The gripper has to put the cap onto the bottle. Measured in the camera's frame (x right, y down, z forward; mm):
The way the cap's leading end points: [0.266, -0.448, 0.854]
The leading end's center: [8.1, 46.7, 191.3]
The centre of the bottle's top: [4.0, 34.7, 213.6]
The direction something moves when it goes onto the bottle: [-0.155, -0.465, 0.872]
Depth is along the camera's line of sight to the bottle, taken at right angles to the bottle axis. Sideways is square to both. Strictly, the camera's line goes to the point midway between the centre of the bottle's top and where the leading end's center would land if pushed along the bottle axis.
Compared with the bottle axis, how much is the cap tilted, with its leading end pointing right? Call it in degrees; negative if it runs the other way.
24
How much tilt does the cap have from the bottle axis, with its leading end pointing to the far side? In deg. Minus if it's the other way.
6
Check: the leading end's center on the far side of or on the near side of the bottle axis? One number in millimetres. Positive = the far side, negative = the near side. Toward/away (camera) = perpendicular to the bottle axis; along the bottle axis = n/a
0.2
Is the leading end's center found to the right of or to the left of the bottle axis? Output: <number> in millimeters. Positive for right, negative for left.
0.1
